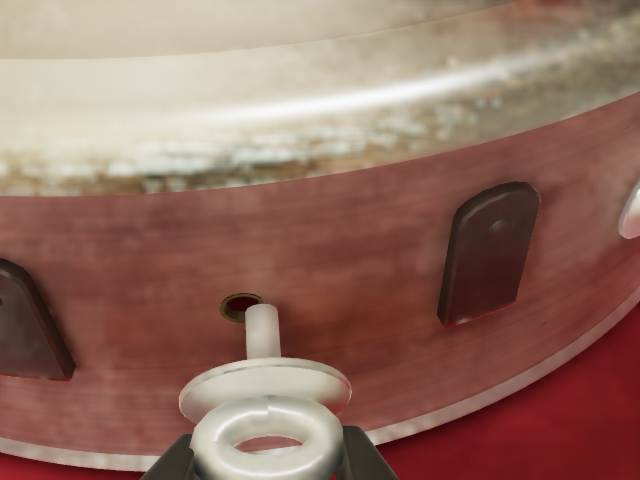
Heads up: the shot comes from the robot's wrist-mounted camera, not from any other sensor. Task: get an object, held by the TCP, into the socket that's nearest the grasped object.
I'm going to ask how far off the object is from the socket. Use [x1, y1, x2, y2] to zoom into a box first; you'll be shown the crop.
[110, 210, 380, 480]
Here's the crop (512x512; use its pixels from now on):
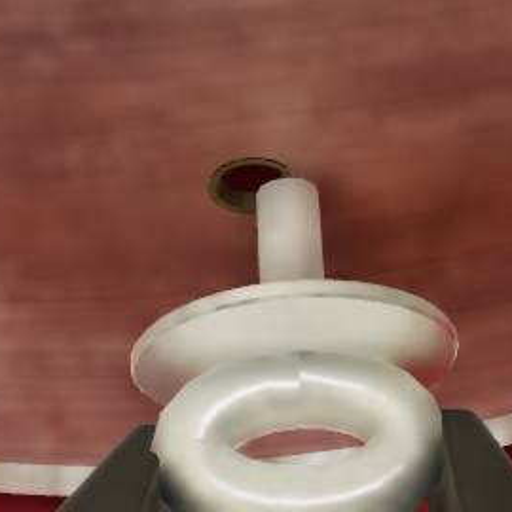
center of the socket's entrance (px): (252, 188)
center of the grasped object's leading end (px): (287, 193)
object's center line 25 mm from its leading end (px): (302, 466)
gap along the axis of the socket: 0.6 mm
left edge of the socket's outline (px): (217, 190)
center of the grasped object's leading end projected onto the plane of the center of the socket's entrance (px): (287, 188)

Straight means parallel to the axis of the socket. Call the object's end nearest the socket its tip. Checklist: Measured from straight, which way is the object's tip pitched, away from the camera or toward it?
The tip is pitched 7.9° toward the camera.
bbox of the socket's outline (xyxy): [217, 166, 286, 209]
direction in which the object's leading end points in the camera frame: [-0.10, -0.81, 0.58]

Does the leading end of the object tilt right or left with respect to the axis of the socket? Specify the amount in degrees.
right, 1.0 degrees
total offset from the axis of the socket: 3.2 mm
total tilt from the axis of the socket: 7.9 degrees
